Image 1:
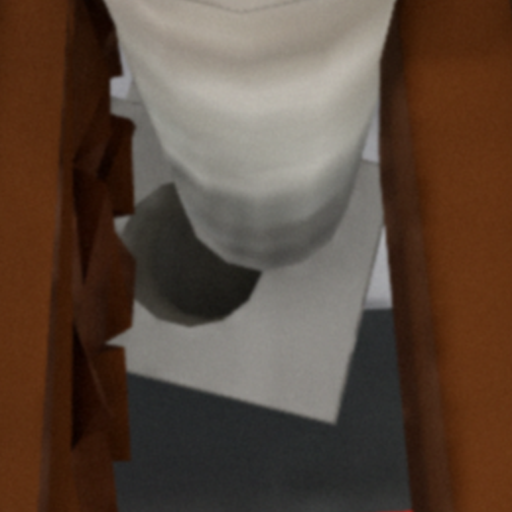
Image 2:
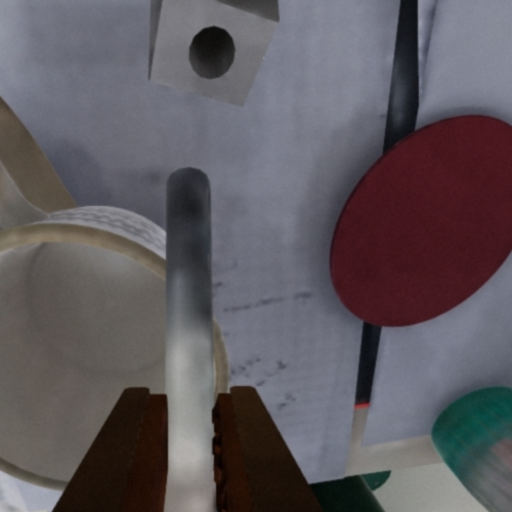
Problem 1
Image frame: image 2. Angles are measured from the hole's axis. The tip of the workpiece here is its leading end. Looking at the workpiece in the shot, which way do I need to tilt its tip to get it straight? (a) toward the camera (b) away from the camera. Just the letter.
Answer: b
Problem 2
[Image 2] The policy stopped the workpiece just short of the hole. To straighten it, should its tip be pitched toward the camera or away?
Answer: Its tip should be pitched away from the camera.
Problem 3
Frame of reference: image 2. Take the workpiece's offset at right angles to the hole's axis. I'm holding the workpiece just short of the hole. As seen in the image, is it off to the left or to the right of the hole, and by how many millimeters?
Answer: To the left, 5 mm
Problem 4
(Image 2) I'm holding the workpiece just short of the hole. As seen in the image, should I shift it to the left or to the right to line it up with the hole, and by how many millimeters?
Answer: To the right, 5 mm
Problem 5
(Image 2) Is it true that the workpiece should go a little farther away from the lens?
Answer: No
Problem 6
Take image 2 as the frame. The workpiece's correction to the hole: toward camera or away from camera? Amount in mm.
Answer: Toward camera, 2 mm.
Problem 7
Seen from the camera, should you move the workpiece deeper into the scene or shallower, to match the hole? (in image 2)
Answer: Shallower
